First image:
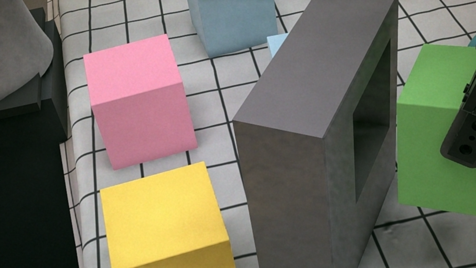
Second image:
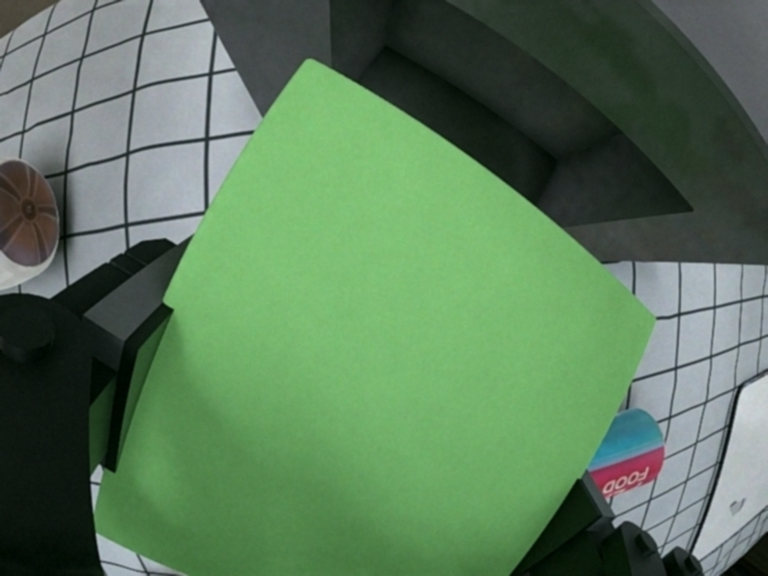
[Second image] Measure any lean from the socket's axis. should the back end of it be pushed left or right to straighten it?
left
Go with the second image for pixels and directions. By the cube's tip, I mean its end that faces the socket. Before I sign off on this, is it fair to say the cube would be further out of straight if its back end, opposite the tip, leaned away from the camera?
No
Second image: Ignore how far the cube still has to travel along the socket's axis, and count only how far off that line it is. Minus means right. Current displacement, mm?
-4.6 mm
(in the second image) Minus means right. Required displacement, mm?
4.6 mm
